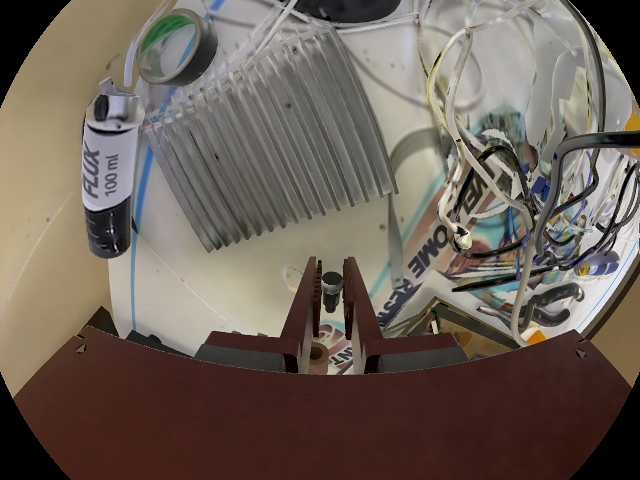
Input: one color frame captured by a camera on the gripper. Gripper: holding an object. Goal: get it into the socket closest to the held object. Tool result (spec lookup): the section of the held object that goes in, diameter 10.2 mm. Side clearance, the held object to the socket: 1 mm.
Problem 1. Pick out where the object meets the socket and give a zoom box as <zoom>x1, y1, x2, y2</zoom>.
<zoom>270, 240, 430, 400</zoom>
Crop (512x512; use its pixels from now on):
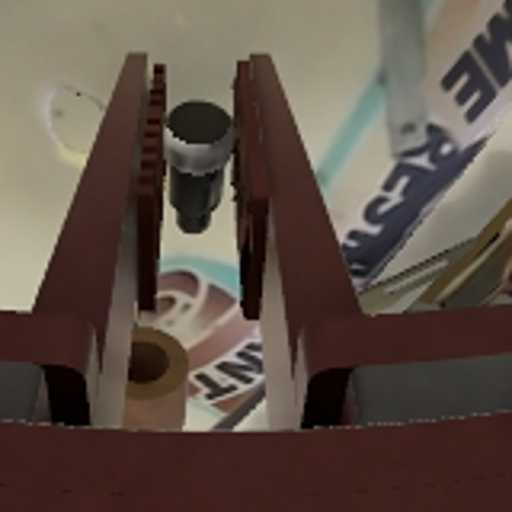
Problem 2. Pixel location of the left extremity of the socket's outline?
(114, 360)
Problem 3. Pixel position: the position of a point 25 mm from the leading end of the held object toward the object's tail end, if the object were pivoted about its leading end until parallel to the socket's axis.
(198, 117)
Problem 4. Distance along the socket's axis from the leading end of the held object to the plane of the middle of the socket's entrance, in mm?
41.4 mm
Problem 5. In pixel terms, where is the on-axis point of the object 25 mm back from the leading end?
(198, 133)
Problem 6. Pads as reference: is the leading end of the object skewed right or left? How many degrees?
Left, 2°
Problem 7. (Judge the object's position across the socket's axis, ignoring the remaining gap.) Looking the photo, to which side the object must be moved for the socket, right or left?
Left
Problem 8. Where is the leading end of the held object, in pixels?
(193, 220)
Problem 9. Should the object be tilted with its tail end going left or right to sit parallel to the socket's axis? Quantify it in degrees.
0°
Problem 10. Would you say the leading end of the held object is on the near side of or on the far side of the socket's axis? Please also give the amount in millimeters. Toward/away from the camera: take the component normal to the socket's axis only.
Far side, 4.1 mm
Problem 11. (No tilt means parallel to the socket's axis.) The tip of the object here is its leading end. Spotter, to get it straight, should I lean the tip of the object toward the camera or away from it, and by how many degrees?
Toward the camera, 10°
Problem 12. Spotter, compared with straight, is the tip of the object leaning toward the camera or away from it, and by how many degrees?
Away from the camera, 10°
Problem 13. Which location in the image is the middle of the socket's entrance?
(141, 361)
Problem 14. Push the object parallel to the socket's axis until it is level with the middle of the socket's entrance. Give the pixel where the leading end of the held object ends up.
(186, 348)
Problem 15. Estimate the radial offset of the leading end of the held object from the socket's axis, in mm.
10.9 mm
